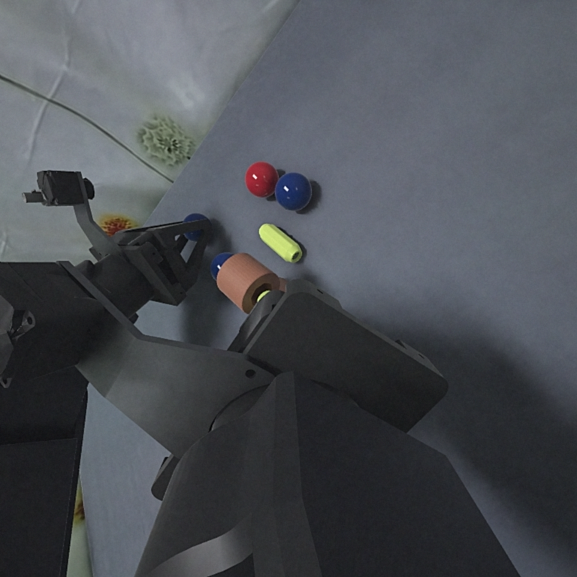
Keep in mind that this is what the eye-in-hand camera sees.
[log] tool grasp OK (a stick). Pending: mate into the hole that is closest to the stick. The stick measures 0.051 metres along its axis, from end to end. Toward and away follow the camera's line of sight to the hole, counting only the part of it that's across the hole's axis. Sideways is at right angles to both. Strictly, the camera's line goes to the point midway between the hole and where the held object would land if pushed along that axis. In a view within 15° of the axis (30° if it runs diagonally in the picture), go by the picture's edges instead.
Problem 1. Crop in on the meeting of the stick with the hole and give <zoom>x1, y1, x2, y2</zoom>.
<zoom>200, 230, 300, 330</zoom>
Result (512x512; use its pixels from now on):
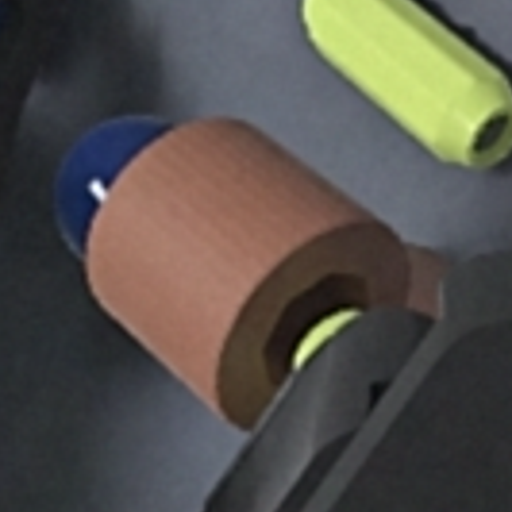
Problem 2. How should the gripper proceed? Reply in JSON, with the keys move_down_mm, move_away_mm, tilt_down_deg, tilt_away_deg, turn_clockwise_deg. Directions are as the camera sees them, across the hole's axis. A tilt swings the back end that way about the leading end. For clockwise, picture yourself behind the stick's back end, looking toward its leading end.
{"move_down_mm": -0.3, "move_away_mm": 1.7, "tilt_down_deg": -6, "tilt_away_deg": 1, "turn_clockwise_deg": 0}
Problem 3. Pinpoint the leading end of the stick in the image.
(333, 347)
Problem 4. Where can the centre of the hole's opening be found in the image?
(318, 331)
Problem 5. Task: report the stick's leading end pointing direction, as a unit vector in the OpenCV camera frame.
[-0.59, -0.59, 0.54]
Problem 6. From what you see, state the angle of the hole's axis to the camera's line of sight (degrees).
56°
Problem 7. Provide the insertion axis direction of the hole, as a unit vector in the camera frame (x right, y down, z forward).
[-0.68, -0.52, 0.51]
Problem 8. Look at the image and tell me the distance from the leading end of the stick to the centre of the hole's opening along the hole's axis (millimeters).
5.1 mm
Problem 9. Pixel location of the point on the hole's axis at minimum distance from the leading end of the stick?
(340, 349)
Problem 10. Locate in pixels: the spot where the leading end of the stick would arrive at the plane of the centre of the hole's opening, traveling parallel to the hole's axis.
(311, 328)
